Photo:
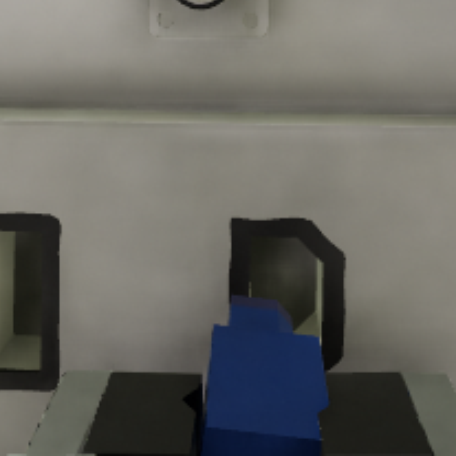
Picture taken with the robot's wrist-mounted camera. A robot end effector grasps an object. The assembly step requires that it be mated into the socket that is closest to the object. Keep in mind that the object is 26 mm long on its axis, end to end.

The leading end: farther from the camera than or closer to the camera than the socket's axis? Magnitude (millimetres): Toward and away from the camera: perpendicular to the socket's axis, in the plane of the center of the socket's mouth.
Farther, 3.8 mm

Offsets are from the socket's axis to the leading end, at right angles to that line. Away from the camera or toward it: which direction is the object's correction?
Toward the camera.

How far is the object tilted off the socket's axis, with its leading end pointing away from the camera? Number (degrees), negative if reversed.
-8

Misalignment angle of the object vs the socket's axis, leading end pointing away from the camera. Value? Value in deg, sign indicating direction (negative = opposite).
-8

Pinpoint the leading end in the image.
[254, 359]

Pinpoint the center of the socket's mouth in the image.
[286, 305]

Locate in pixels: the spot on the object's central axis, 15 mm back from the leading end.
[255, 447]

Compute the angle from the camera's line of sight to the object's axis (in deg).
34°

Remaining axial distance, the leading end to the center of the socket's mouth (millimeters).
6.9 mm

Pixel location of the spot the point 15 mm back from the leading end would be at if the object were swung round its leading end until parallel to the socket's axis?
[253, 429]

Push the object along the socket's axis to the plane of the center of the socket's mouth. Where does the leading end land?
[254, 333]
